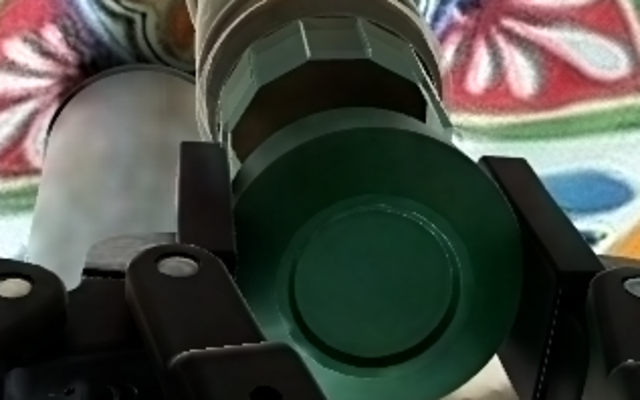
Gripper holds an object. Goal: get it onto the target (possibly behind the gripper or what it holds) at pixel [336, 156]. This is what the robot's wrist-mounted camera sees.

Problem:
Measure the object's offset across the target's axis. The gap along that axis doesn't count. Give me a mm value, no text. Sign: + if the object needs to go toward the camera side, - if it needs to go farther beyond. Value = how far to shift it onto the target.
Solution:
10.2
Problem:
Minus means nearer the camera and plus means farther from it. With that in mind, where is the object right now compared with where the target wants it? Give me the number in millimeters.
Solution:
+10.2 mm
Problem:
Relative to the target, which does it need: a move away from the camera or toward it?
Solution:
toward
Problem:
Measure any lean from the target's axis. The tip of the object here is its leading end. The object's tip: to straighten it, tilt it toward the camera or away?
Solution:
Toward, by 12.2°.
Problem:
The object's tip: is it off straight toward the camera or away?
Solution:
Away, by 12.2°.
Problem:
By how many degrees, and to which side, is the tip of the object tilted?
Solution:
3.5° to the left
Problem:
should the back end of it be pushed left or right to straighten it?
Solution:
left
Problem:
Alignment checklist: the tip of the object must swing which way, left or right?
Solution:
right
